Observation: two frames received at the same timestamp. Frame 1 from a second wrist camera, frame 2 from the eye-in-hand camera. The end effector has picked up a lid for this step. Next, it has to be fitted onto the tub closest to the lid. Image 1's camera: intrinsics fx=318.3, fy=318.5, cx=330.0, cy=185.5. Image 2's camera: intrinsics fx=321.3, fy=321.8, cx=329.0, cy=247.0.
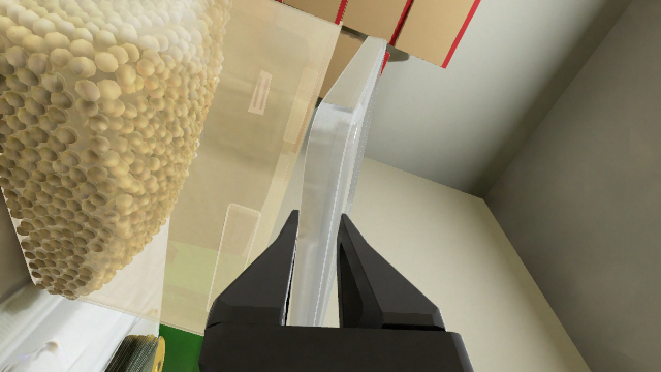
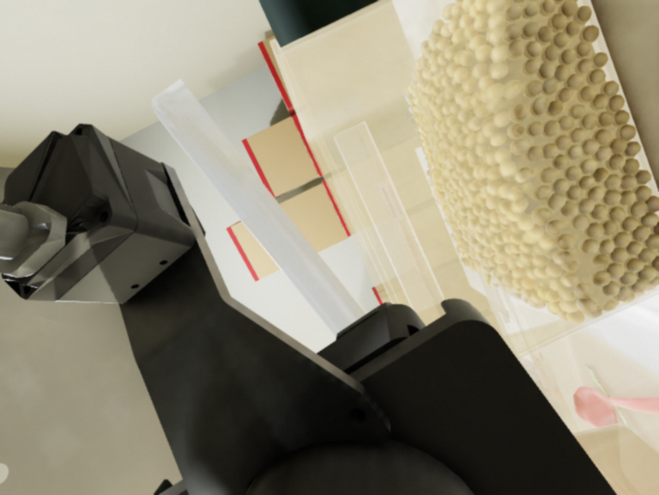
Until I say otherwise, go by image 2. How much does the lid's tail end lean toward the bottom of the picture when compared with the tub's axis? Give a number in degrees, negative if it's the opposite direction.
13
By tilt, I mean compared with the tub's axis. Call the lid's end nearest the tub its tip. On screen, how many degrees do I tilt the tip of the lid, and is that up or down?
13°, down
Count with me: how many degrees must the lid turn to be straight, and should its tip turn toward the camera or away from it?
6 degrees, toward the camera.
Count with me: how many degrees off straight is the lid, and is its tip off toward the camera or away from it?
6 degrees, away from the camera.
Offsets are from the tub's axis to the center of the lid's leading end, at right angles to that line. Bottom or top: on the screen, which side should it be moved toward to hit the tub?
bottom
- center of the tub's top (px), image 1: (294, 165)
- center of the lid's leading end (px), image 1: (333, 181)
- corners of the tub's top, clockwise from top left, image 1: (344, 18), (312, 114), (227, 362), (289, 178)
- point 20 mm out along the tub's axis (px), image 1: (315, 172)
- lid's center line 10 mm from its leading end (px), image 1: (344, 184)
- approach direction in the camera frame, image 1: [-0.94, -0.32, -0.13]
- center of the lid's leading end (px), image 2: (308, 241)
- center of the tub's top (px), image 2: (348, 225)
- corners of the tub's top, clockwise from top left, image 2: (261, 20), (449, 424), (378, 295), (306, 141)
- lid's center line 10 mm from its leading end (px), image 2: (299, 248)
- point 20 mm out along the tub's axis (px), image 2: (328, 234)
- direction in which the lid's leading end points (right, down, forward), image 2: [0.78, -0.62, 0.04]
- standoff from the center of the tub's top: 0.039 m
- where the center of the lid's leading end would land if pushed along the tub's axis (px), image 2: (347, 222)
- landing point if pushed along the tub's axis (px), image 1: (293, 168)
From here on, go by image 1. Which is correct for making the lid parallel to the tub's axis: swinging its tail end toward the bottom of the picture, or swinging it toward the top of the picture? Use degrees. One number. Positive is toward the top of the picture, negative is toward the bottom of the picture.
-6
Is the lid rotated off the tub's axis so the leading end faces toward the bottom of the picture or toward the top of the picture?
down
